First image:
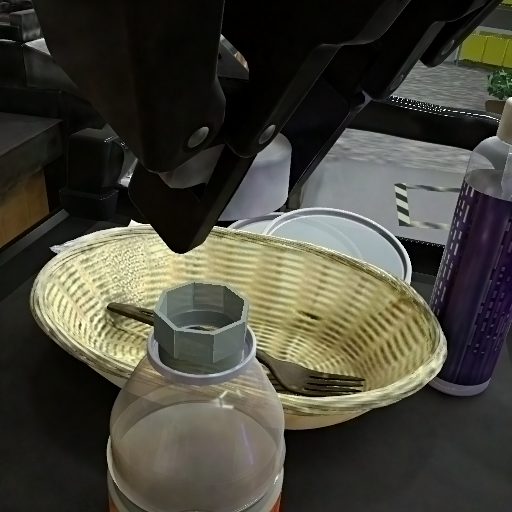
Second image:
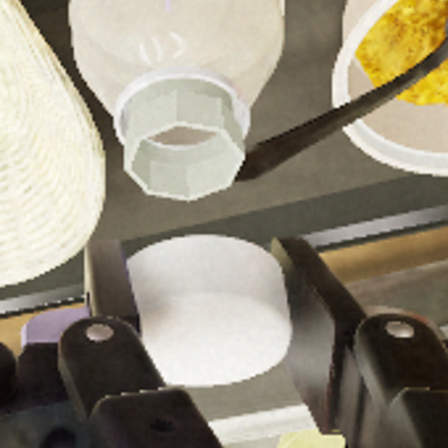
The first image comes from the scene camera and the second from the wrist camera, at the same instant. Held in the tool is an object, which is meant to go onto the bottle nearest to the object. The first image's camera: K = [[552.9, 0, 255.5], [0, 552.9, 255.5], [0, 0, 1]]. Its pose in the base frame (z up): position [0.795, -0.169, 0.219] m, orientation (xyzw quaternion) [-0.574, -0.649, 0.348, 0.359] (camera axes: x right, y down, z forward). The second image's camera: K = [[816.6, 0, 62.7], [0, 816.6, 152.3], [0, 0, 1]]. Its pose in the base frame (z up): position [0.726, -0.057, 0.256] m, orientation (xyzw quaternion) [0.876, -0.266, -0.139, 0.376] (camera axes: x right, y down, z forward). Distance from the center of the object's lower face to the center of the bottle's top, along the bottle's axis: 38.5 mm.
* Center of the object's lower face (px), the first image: (221, 190)
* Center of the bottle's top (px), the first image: (202, 305)
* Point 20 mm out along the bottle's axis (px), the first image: (203, 246)
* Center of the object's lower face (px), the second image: (198, 285)
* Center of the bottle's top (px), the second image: (184, 163)
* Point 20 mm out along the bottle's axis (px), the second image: (189, 229)
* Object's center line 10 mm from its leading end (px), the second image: (202, 328)
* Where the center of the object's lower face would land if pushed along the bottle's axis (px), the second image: (186, 147)
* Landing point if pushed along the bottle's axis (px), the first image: (216, 313)

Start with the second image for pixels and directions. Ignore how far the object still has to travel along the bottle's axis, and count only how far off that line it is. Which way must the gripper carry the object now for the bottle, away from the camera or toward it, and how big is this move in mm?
Away from the camera, 5.6 mm.

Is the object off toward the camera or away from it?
toward

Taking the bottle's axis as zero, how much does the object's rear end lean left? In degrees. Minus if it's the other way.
0
